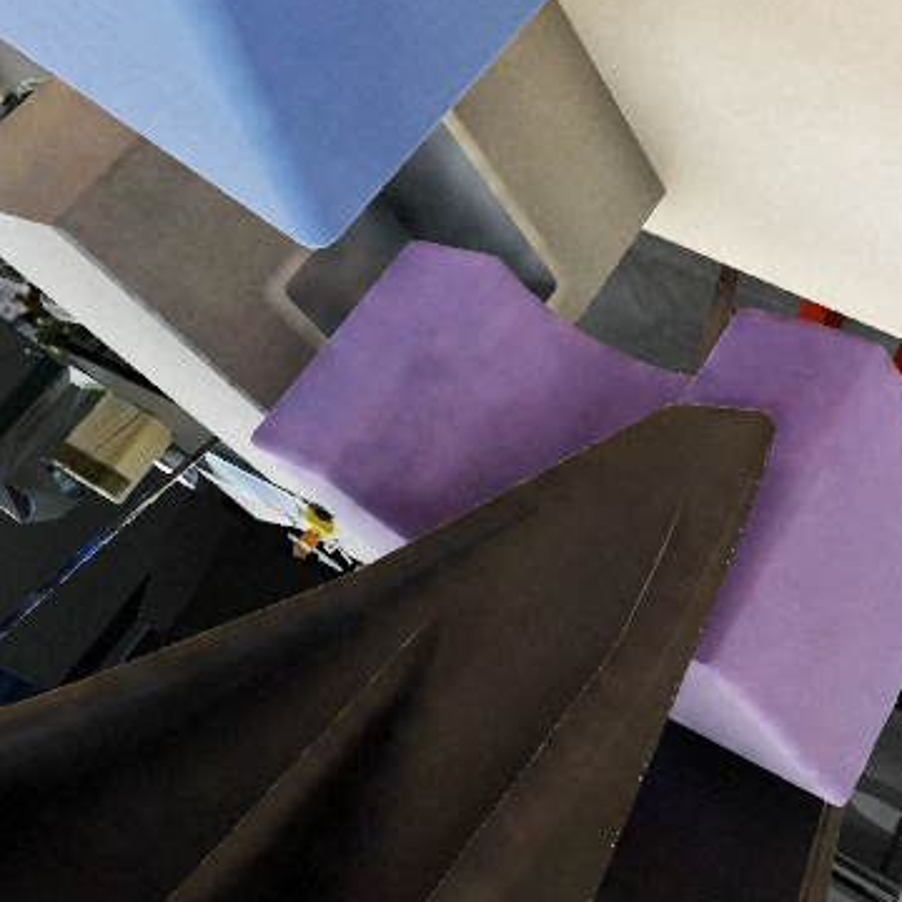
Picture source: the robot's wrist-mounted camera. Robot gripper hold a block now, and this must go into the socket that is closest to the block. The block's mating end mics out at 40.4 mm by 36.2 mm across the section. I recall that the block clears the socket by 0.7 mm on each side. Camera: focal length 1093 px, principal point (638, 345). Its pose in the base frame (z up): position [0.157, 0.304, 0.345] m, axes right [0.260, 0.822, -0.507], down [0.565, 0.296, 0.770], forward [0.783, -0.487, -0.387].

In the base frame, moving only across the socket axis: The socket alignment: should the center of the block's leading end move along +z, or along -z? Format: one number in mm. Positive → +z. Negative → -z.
-22

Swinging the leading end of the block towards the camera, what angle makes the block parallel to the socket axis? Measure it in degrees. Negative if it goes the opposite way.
-1

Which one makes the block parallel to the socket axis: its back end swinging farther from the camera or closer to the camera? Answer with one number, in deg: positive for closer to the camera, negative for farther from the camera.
+1

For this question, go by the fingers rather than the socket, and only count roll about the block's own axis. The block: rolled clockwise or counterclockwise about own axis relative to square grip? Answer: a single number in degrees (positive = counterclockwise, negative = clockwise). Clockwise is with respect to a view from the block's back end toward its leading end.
0

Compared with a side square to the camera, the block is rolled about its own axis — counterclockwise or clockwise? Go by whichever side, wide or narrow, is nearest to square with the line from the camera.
clockwise

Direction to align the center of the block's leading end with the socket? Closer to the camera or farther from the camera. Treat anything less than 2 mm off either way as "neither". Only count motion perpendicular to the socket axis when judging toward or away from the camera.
farther

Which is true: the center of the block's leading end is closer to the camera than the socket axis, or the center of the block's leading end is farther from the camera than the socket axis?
closer

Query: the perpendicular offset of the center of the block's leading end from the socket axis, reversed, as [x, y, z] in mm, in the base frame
[-1.1, -0.2, -21.9]

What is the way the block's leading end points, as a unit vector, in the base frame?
[0.19, -0.98, -0.01]

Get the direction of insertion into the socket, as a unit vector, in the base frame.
[0.20, -0.98, 0.00]

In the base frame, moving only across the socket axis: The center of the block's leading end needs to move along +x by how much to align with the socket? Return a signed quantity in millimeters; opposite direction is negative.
-1

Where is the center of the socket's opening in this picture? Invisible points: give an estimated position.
(436, 287)

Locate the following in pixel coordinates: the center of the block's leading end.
(411, 416)

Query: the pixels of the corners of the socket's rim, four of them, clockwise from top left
(434, 109), (559, 284), (439, 451), (280, 290)

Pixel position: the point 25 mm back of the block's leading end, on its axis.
(529, 460)

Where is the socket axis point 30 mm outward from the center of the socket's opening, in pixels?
(569, 316)

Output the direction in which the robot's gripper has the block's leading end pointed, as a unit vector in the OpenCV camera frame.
[-0.76, -0.19, 0.63]

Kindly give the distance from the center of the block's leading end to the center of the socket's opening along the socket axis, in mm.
13

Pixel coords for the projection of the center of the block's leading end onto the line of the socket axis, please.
(491, 299)

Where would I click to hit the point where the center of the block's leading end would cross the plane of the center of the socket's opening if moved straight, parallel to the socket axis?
(358, 398)
